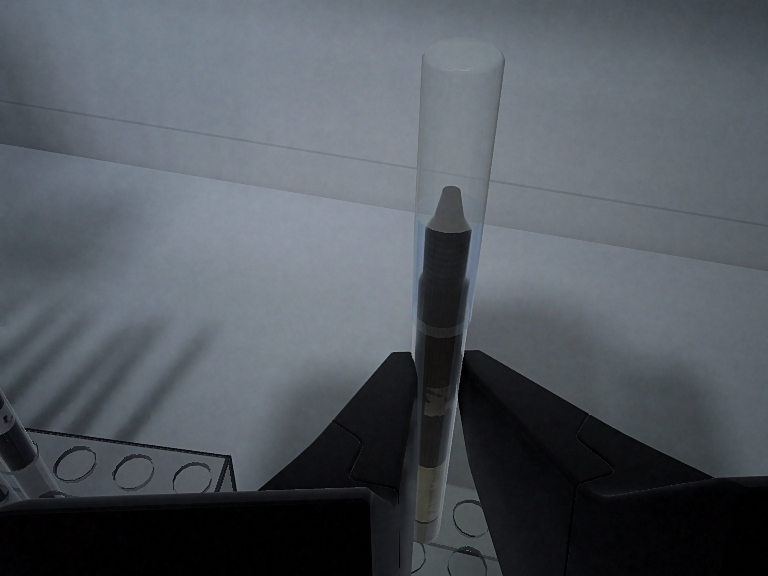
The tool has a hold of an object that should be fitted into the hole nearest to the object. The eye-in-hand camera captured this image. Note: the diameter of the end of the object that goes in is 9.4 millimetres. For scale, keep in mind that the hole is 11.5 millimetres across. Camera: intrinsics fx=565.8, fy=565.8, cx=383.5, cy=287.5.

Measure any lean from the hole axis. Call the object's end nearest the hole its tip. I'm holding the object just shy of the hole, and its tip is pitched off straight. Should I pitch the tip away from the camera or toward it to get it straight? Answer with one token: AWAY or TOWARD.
TOWARD

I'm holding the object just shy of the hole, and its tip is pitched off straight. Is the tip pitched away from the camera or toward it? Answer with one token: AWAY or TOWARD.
AWAY

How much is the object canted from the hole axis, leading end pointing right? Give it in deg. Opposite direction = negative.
4.8

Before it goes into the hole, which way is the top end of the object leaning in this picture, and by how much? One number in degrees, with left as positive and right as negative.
4.8°

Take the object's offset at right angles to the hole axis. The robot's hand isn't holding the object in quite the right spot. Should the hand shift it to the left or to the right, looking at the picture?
It should shift it to the left.

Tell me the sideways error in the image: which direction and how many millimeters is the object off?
Right, 3 mm
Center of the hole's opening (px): (406, 552)
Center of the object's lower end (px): (422, 527)
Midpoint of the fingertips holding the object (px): (429, 376)
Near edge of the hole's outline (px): (400, 571)
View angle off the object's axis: 23.2°
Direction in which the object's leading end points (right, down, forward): [0.01, 0.72, 0.70]
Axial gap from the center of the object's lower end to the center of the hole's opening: 18 mm
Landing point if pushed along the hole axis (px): (414, 554)
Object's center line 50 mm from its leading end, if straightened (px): (451, 427)
